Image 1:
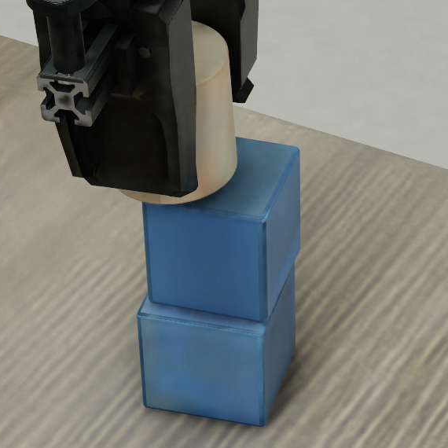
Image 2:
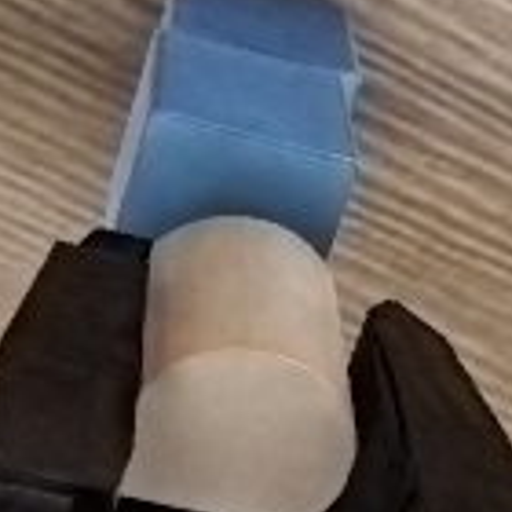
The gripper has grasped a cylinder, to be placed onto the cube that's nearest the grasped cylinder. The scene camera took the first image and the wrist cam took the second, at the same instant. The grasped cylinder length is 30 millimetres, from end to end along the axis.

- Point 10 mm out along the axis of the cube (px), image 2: [227, 267]

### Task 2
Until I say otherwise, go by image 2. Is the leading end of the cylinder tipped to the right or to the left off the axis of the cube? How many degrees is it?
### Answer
0°

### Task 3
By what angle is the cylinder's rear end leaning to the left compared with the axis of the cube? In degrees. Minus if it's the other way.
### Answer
0
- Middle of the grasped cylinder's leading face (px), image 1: [172, 166]

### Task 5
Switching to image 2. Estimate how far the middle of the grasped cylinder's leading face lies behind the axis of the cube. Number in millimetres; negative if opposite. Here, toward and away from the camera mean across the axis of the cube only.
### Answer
11
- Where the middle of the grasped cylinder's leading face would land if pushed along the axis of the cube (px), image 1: [173, 173]
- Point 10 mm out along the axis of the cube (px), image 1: [220, 134]
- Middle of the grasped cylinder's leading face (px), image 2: [230, 304]
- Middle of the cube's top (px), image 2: [226, 228]

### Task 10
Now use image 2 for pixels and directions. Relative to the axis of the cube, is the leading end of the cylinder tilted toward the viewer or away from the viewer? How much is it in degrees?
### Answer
Toward, 2°

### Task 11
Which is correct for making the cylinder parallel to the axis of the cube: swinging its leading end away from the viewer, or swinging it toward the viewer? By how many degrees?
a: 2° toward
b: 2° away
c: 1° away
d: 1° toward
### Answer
b
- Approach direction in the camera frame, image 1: [0.01, 0.77, 0.64]
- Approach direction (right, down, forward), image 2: [0.01, -0.38, 0.92]
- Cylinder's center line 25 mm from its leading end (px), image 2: [234, 424]
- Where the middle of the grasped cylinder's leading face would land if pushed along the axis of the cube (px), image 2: [230, 297]
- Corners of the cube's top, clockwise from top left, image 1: [182, 125], [302, 145], [264, 220], [138, 199]
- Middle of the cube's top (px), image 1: [222, 171]

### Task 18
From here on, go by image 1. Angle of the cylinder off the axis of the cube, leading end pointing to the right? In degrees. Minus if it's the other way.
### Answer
2

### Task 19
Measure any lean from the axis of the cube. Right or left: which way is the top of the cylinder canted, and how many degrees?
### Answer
Left, 2 degrees

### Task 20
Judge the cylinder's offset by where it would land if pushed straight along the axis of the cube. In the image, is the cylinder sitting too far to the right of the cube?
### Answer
No

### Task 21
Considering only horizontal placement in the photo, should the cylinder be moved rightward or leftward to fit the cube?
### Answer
It should be moved rightward.
